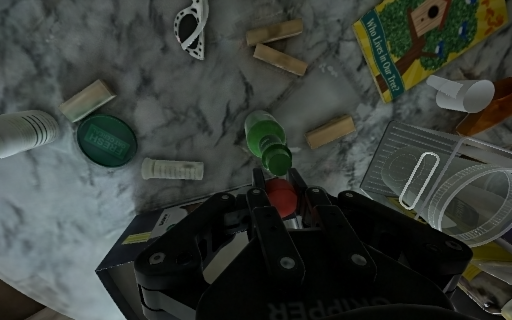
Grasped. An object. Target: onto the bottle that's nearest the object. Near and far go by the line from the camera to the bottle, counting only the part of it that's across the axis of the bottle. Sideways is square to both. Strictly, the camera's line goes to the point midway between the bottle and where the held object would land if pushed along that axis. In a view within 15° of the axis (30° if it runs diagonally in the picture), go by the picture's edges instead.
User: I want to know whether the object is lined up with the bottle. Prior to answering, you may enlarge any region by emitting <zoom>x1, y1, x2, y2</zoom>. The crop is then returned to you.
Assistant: <zoom>230, 120, 330, 220</zoom>
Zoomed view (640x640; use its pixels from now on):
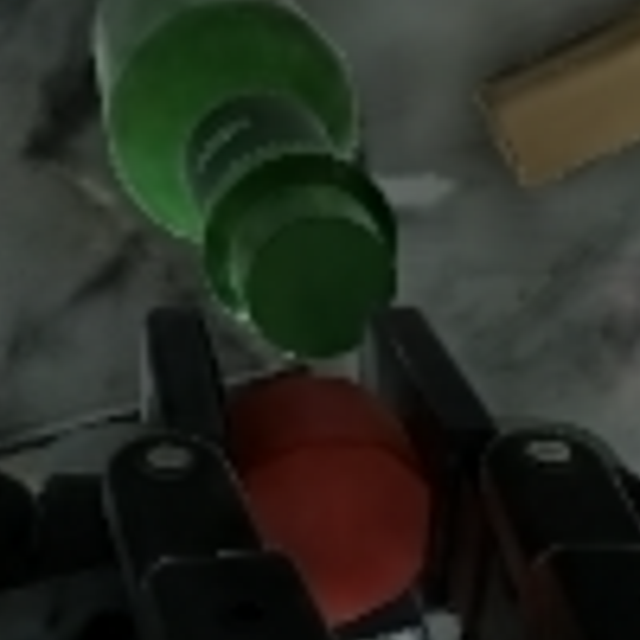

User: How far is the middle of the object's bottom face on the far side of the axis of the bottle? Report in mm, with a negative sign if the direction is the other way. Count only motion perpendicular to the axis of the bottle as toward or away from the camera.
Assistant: 6.7

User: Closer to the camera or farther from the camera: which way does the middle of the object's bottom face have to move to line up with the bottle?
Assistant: Closer
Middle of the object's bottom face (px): [303, 464]
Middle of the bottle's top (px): [321, 289]
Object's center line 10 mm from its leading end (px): [320, 512]
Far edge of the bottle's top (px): [347, 354]
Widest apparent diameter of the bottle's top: 156 px
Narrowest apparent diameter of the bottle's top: 140 px
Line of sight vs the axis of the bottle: 25 degrees
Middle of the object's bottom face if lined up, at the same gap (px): [367, 383]
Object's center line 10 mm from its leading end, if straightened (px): [319, 511]
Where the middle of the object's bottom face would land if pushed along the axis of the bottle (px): [267, 361]
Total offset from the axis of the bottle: 12.2 mm
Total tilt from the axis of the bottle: 1 degree
